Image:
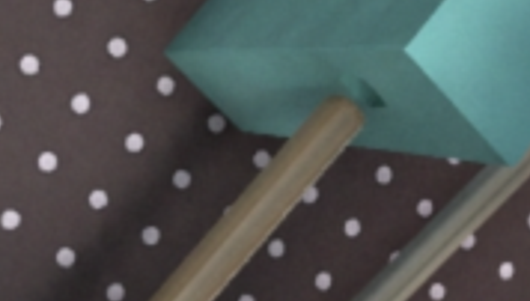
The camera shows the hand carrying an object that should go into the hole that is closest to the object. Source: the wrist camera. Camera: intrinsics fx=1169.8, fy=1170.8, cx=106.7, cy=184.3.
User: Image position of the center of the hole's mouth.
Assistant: [362, 90]
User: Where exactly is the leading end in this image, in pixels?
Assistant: [351, 103]
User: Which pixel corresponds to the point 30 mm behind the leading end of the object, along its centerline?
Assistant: [212, 264]
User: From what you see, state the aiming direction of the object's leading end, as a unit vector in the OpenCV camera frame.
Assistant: [0.66, -0.75, 0.07]
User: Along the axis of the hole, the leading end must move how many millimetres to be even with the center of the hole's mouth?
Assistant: 1.9 mm
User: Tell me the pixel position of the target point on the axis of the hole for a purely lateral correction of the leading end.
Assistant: [354, 100]
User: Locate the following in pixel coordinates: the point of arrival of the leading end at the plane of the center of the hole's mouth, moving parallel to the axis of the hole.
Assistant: [359, 94]
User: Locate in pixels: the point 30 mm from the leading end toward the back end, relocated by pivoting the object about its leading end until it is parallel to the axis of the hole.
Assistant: [217, 267]
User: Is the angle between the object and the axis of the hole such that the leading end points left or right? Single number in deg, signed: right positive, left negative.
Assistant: 2
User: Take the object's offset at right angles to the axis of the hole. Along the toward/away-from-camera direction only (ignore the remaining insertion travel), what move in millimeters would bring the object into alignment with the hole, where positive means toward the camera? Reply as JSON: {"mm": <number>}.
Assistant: {"mm": 1.9}
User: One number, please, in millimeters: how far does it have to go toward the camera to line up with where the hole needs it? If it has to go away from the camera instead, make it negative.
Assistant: +1.9 mm
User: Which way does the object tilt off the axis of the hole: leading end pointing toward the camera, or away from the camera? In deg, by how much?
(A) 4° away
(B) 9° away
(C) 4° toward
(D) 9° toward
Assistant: C
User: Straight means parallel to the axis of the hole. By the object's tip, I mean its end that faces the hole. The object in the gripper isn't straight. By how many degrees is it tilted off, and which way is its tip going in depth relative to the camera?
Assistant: 4°, tip toward the camera
